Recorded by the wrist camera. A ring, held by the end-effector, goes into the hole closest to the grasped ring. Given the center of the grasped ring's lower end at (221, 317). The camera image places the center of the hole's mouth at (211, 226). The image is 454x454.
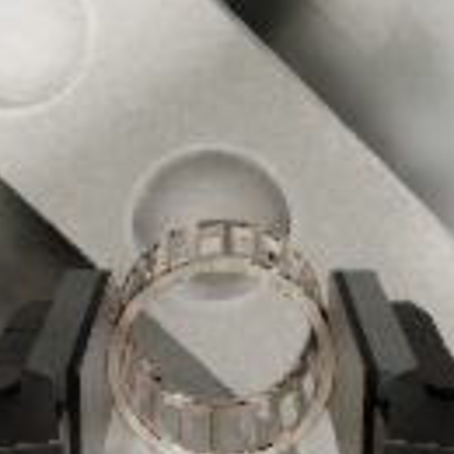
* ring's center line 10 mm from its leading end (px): (221, 343)
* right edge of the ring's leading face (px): (324, 322)
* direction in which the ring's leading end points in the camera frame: [-0.02, -0.22, 0.98]
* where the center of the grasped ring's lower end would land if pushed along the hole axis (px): (226, 184)
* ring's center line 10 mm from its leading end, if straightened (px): (220, 343)

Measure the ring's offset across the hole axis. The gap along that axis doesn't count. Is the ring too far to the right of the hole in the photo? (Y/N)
Y

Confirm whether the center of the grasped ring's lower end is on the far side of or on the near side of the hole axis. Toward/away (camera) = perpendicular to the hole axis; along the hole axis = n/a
near side

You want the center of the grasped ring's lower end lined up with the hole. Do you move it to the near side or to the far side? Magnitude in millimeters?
far side, 10.7 mm

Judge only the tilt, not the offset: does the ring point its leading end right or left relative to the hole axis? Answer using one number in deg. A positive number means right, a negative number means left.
-1.0
